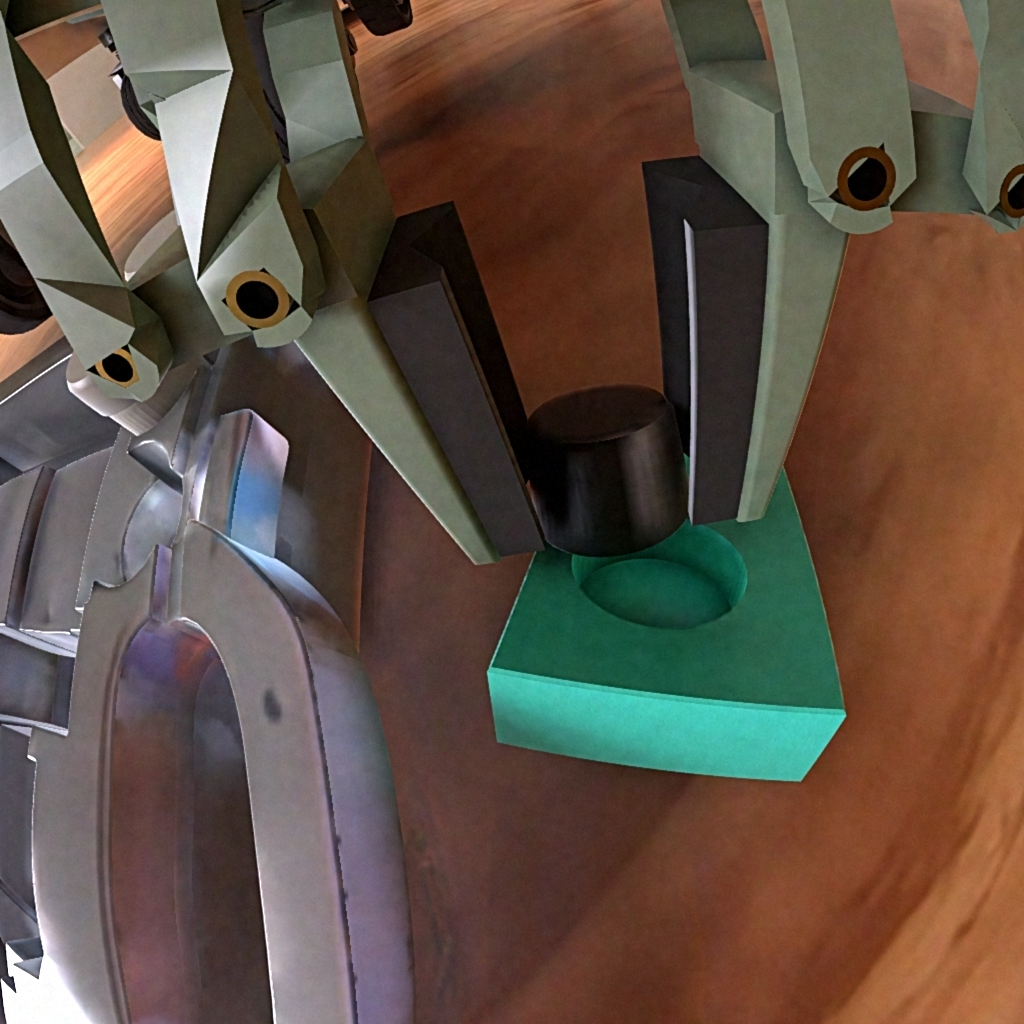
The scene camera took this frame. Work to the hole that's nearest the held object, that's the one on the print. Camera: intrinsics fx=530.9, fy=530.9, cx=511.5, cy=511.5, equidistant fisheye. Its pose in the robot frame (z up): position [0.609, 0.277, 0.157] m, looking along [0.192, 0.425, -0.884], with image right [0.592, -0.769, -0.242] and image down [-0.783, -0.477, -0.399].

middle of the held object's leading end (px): (613, 507)
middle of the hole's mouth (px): (660, 563)
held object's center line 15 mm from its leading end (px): (600, 434)
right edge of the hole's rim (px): (746, 572)
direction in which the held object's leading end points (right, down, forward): [0.24, 0.81, 0.53]
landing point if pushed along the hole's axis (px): (611, 538)
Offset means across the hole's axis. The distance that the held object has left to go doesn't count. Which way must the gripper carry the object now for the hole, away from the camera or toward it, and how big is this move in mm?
Toward the camera, 6 mm.
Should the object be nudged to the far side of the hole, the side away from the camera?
No
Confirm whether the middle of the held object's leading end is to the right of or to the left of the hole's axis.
left
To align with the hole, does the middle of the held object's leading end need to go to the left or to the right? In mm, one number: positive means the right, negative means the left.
10
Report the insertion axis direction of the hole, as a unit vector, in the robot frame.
[-0.51, -0.20, -0.84]
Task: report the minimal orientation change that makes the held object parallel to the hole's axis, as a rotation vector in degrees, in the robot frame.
[7, 6, -6]
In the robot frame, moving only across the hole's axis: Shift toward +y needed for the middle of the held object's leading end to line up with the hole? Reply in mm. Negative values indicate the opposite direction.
-11
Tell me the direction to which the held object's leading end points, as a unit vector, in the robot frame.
[-0.39, -0.35, -0.85]
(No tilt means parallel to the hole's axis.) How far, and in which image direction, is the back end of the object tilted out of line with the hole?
10° to the left
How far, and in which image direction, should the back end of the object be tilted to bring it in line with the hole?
10° to the right
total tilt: 11°
